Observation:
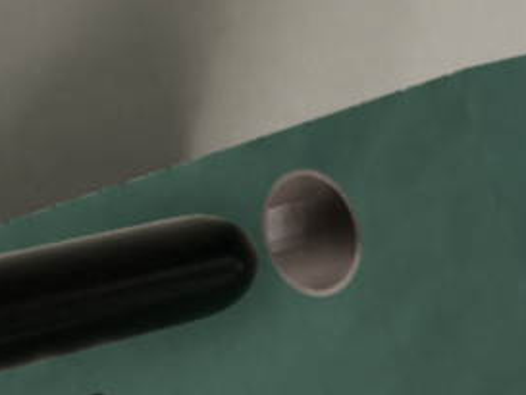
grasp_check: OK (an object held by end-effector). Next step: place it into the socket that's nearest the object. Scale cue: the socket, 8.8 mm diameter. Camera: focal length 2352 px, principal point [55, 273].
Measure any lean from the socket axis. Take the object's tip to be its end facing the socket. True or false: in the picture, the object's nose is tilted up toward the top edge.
False

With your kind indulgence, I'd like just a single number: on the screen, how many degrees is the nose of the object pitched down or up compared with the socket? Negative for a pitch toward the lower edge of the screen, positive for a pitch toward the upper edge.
-2°

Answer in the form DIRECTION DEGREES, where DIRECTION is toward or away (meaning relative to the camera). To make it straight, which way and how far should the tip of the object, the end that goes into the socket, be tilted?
toward 7

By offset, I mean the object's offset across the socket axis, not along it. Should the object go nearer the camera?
Yes

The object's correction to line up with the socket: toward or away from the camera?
Toward

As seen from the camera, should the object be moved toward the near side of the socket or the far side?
near
